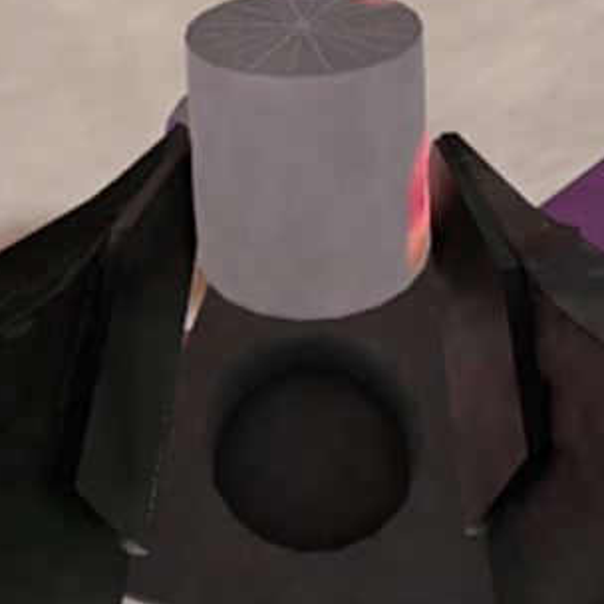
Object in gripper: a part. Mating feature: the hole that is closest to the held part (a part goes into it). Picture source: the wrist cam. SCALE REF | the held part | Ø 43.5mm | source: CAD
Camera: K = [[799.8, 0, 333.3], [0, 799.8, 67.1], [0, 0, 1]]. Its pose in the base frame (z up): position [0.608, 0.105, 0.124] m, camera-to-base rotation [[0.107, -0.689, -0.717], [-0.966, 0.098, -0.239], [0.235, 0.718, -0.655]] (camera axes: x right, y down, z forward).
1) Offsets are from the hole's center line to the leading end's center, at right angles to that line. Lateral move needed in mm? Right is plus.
2.7 mm
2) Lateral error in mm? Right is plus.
-2.7 mm
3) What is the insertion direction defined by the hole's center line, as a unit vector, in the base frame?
[-1.00, -0.06, 0.00]
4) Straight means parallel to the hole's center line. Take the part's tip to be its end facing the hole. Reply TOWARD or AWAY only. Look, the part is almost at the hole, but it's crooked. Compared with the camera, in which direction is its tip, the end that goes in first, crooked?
TOWARD
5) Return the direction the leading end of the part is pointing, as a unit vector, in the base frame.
[-0.92, -0.03, 0.39]
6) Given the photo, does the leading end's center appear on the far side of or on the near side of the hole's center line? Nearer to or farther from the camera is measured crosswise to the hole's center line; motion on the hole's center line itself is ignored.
far side
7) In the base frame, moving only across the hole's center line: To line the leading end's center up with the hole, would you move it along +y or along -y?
+y
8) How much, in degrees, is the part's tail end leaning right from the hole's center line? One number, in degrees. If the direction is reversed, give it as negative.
-5
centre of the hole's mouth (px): [314, 427]
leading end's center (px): [313, 239]
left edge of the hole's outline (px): [204, 420]
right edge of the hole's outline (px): [424, 434]
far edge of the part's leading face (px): [322, 178]
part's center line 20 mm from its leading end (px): [309, 148]
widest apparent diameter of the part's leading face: 232 px
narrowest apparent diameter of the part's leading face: 140 px
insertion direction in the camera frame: [-0.05, 0.68, 0.73]
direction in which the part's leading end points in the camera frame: [0.03, 0.91, 0.41]
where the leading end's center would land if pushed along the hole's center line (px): [307, 358]
